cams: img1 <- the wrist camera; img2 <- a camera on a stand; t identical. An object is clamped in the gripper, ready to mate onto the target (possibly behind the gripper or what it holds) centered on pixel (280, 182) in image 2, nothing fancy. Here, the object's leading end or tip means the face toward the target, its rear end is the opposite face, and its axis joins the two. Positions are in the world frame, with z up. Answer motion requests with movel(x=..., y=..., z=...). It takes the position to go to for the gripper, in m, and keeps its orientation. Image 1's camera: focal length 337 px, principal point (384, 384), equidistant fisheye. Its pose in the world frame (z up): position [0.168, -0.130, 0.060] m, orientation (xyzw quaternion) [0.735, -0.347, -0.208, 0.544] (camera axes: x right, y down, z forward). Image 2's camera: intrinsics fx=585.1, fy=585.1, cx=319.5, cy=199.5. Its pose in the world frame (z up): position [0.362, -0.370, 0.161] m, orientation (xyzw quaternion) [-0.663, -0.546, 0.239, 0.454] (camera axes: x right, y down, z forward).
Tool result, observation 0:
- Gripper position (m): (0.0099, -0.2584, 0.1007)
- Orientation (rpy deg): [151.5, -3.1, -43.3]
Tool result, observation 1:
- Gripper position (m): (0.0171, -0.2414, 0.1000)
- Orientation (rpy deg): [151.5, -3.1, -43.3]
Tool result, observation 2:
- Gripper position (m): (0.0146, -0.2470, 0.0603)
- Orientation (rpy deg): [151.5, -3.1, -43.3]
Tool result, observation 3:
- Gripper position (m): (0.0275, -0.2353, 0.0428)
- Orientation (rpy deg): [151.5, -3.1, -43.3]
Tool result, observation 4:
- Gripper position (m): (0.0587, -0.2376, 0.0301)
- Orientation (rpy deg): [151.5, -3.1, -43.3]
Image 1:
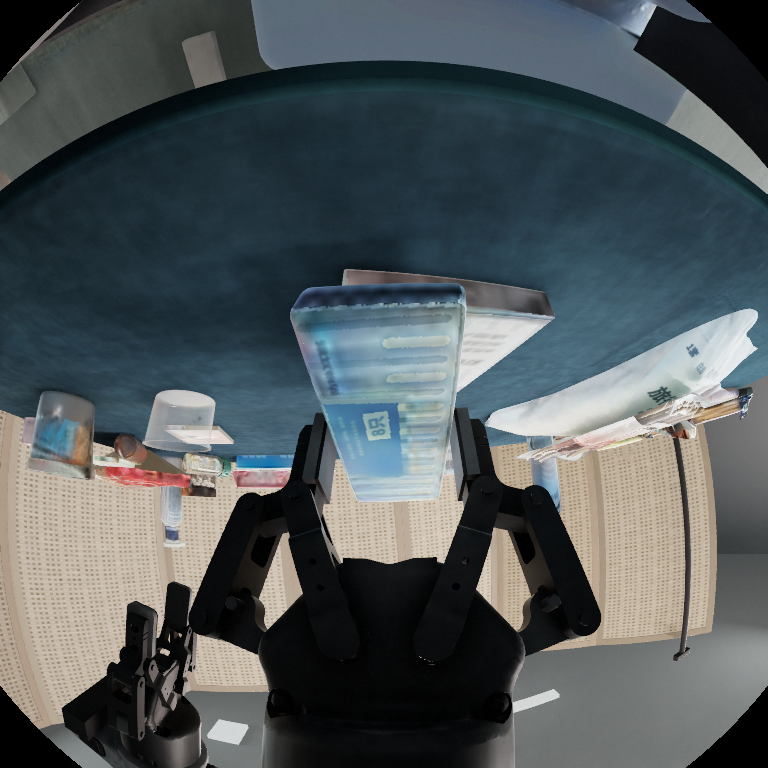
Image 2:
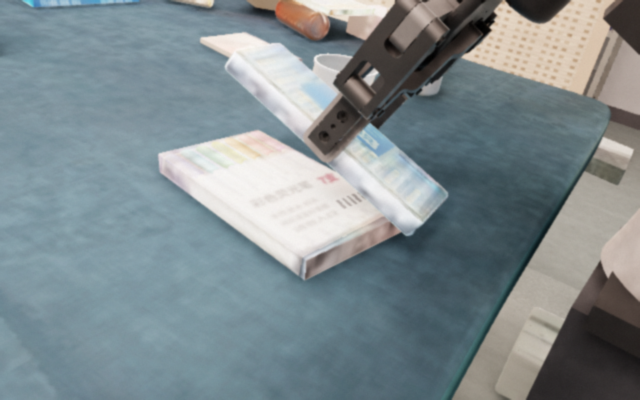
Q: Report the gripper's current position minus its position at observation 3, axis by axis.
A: (0.0312, -0.0023, -0.0127)
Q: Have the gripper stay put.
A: movel(x=0.0587, y=-0.2376, z=0.0301)
